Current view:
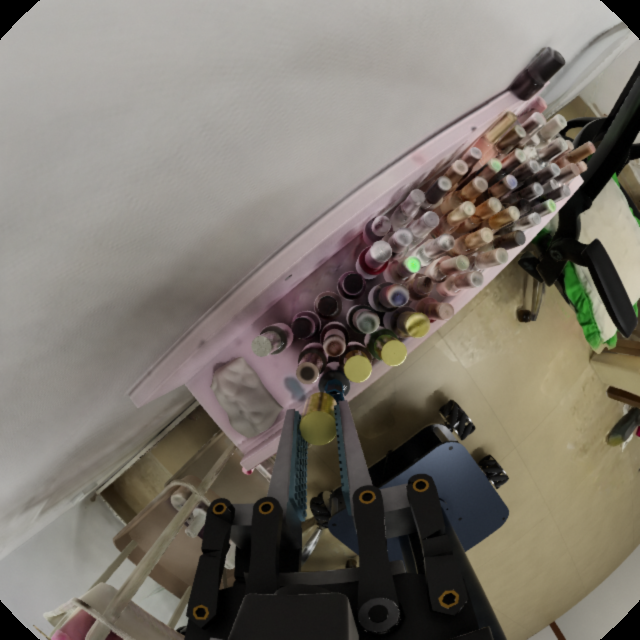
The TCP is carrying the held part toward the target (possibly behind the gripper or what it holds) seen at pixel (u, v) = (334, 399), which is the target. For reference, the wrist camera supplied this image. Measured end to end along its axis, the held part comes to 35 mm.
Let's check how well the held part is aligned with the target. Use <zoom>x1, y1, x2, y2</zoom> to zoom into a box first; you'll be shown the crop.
<zoom>260, 360, 360, 460</zoom>
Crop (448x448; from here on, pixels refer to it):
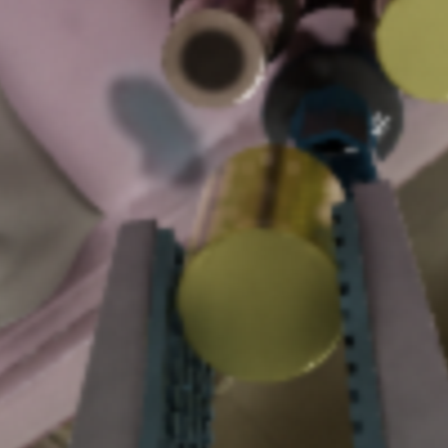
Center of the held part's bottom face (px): (272, 213)
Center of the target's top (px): (331, 175)
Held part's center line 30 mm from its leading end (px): (264, 292)
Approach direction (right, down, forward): [0.05, -0.05, 1.00]
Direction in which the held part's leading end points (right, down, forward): [0.04, -0.03, 1.00]
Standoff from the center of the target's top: 35.8 mm
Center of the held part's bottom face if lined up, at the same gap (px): (329, 251)
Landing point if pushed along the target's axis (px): (283, 142)
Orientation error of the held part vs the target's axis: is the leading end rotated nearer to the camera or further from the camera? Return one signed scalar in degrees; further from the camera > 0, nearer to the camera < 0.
+1
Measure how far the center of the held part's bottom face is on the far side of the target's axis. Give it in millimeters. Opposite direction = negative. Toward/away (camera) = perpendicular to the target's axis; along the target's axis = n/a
-5.2
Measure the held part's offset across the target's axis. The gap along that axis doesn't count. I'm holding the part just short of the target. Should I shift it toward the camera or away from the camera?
I should shift it away from the camera.
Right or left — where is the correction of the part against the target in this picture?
Right
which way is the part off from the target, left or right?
left
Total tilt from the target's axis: 1°
